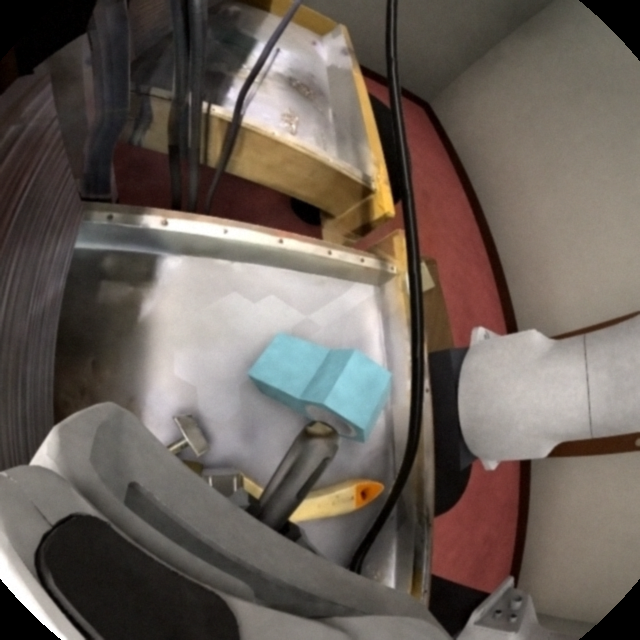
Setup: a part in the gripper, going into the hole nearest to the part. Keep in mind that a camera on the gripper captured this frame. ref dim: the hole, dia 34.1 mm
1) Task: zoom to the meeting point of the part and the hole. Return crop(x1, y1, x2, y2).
crop(230, 340, 430, 540)
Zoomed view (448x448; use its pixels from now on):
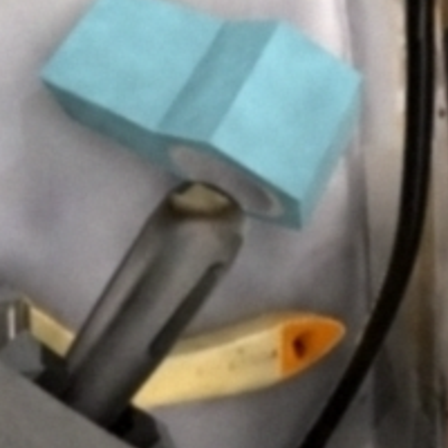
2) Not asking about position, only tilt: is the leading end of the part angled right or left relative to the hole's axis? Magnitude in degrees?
Right, 1 degree
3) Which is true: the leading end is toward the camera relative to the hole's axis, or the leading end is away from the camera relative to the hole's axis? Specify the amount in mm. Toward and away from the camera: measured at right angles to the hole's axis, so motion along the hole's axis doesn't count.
Can't tell exactly from this view: somewhere between 9.0 mm toward and 3.0 mm away. A closer look or another angle would help.
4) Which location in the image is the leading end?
(221, 190)
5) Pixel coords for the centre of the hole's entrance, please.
(224, 183)
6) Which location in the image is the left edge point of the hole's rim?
(176, 155)
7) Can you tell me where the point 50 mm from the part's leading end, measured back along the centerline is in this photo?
(129, 332)
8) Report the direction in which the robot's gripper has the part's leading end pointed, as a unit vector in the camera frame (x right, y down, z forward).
[0.51, -0.69, 0.50]
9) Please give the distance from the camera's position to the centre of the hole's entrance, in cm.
19.8 cm
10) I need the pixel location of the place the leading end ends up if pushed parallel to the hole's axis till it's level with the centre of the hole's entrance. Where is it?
(227, 180)
